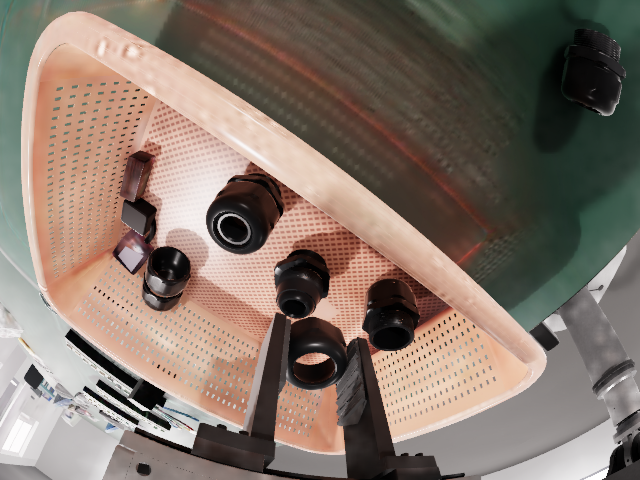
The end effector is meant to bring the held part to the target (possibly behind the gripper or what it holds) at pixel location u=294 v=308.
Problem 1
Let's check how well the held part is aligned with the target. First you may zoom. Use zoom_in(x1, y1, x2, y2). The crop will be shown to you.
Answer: zoom_in(250, 250, 380, 380)
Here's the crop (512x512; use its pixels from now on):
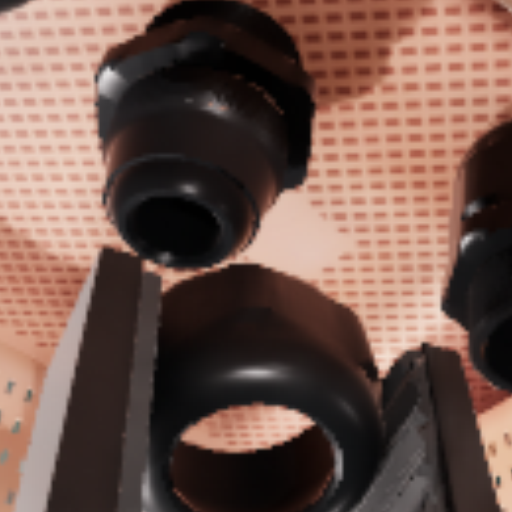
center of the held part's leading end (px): (239, 368)
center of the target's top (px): (175, 231)
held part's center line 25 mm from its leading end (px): (252, 466)
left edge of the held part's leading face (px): (119, 351)
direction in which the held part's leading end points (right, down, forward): [-0.10, -0.23, 0.97]
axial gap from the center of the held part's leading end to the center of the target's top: 20 mm
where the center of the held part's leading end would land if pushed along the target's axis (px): (257, 272)
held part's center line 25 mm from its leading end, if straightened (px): (213, 503)
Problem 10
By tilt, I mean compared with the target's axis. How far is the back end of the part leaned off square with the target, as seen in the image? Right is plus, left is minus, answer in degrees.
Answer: 8.8°
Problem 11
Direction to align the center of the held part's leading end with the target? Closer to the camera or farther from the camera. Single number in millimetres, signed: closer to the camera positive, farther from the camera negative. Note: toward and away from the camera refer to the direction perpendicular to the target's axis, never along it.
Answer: 6
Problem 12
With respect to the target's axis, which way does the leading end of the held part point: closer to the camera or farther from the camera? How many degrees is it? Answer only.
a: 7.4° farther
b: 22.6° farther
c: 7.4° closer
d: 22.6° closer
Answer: b
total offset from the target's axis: 16 mm
